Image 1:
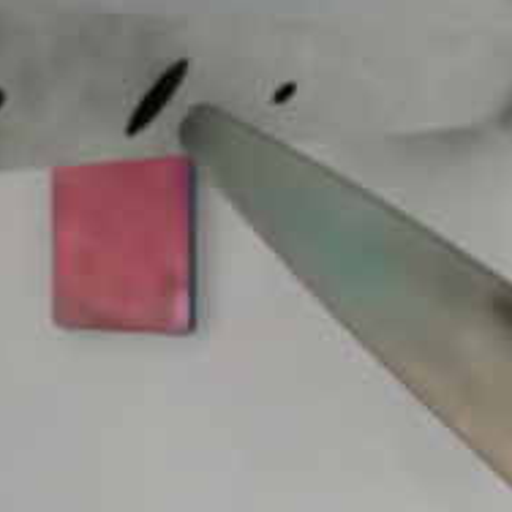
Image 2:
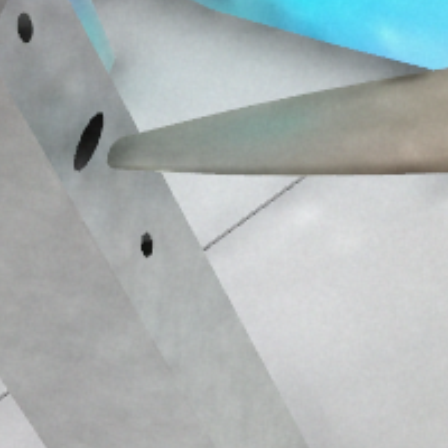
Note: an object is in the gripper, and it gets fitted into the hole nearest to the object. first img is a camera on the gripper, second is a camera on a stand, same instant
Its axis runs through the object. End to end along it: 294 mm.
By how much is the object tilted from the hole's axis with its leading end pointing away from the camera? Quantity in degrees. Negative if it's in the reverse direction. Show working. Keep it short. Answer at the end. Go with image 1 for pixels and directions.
If it were straight, the object would be seen about 65° from end-on
It's seen about 64° from end-on
Its tail end leans 65 - 64 = 1° toward the camera, so its leading end points away from the camera
Final answer: 1

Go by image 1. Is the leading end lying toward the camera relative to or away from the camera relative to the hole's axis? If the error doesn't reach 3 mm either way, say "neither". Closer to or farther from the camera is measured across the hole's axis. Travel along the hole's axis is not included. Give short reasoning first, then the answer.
Image 1: leading end at (186, 119), hole at (157, 97)
Image 2: leading end at (110, 153), hole at (88, 141)
Let g be the gap along the axis, d the offset away from image 1's camera, and s the offset downward in image 1
s ≈ -0.7 mm
In image 1 it looks 3.7 mm out along the axis: 0.9 g + 0.45 d = 3.7
In image 2 it looks 2.1 mm across the axis (down is positive): 0.97 d + 0.22 s = 2.1
Solving: g = 2.9 mm, d = 2.3 mm
Final answer: neither

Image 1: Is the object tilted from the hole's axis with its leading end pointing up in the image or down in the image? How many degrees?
Down, 6°
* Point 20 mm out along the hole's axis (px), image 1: (278, 218)
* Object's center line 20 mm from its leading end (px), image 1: (317, 224)
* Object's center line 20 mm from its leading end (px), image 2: (231, 141)
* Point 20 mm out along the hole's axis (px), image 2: (204, 134)
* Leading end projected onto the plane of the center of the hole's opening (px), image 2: (93, 154)
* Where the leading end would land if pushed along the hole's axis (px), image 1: (168, 101)

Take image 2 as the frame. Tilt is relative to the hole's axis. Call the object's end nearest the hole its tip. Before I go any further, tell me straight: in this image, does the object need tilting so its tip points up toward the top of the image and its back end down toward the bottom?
Yes

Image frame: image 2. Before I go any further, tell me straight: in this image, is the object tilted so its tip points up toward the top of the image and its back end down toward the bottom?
No

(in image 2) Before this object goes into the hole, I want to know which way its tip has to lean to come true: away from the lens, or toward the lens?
Away from the lens

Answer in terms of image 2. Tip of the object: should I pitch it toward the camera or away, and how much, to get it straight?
Away, 6°
